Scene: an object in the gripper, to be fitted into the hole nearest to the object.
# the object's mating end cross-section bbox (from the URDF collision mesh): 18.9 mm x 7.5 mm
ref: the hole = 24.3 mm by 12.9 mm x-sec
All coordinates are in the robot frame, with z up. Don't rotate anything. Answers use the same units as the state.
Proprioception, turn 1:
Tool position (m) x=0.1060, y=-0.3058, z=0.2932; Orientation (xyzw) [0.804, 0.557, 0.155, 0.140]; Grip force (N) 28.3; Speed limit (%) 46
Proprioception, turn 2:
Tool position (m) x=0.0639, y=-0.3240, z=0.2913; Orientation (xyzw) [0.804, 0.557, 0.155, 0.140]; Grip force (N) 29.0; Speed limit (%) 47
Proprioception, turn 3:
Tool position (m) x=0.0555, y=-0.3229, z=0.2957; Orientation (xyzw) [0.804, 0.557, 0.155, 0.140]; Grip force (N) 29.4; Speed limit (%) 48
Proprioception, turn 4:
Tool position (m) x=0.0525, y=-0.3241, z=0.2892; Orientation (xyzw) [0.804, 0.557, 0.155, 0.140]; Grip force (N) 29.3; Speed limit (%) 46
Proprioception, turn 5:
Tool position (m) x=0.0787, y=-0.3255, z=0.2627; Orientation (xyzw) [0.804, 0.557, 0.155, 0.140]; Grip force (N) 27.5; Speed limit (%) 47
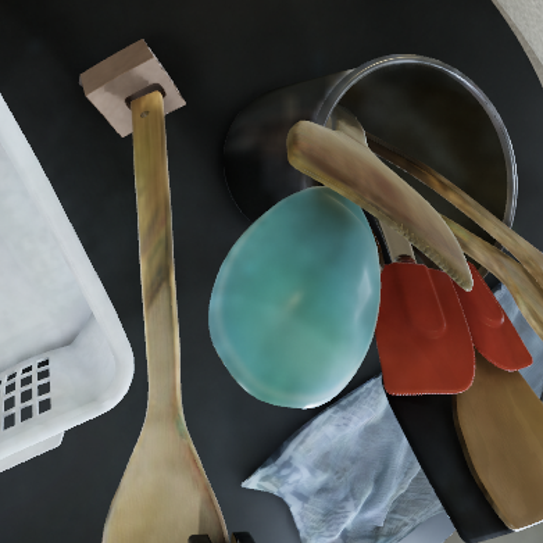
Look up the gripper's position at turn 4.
x=0.0525, y=-0.3241, z=0.2892
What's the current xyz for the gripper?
x=0.0787, y=-0.3255, z=0.2627
